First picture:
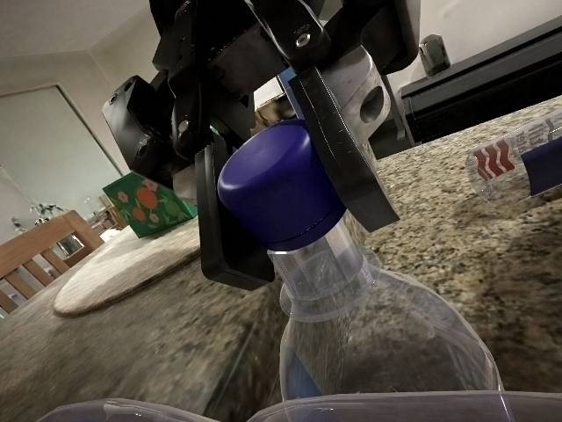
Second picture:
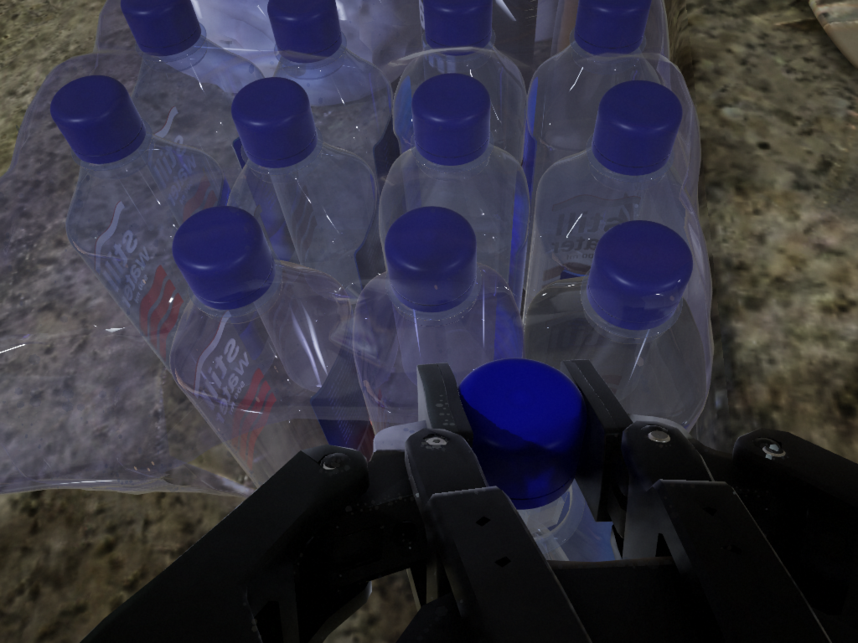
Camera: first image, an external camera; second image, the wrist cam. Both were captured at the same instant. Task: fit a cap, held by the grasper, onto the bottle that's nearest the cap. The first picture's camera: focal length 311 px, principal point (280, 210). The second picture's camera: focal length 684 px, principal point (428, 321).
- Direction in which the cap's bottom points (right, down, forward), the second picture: [0.01, 0.76, 0.65]
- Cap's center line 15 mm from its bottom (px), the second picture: (518, 414)
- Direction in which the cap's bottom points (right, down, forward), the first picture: [0.53, 0.65, 0.54]
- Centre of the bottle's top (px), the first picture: (300, 228)
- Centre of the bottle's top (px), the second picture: (526, 467)
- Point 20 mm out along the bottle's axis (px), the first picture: (267, 167)
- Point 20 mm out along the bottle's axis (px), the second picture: (532, 433)
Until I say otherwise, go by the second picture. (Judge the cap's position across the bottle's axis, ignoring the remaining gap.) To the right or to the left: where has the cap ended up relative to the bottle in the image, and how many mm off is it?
To the left, 3 mm
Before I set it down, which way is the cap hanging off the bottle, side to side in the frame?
Left
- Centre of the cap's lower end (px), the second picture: (513, 457)
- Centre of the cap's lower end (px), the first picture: (301, 208)
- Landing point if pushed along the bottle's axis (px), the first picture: (310, 225)
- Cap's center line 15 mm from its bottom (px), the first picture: (272, 168)
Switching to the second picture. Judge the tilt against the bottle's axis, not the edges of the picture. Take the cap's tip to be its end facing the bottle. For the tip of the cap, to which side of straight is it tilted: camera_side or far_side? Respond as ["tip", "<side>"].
["tip", "camera_side"]
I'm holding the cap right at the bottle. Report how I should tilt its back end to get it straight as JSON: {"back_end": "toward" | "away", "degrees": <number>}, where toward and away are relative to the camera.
{"back_end": "toward", "degrees": 16}
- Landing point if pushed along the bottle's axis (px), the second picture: (512, 466)
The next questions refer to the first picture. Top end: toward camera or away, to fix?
away
